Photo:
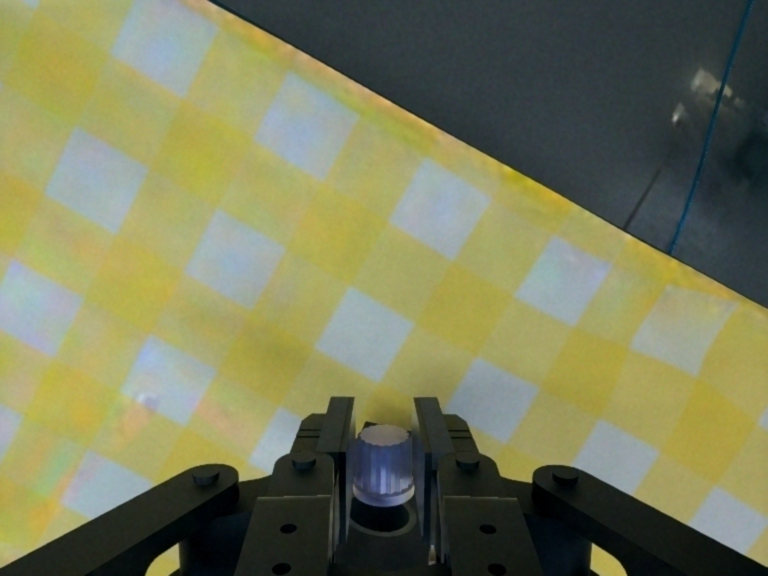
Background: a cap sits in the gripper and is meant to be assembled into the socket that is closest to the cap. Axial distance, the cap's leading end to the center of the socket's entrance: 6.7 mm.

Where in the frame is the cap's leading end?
(383, 489)
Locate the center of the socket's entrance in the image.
(378, 511)
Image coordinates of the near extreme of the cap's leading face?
(380, 506)
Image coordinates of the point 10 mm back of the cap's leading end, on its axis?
(383, 456)
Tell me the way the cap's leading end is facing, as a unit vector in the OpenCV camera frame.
[-0.01, 0.98, 0.18]
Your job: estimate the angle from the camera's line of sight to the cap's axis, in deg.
60
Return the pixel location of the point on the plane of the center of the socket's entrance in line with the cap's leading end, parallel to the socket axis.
(379, 511)
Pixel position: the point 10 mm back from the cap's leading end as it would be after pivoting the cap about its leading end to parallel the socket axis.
(389, 456)
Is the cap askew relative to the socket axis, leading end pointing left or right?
right
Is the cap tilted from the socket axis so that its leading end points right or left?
right
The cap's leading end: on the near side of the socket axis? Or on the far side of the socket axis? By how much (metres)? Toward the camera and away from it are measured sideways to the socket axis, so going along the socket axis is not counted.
0.0005 m to the far side
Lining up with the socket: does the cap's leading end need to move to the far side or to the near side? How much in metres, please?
0.0005 m to the near side
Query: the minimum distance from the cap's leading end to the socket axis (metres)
0.0007
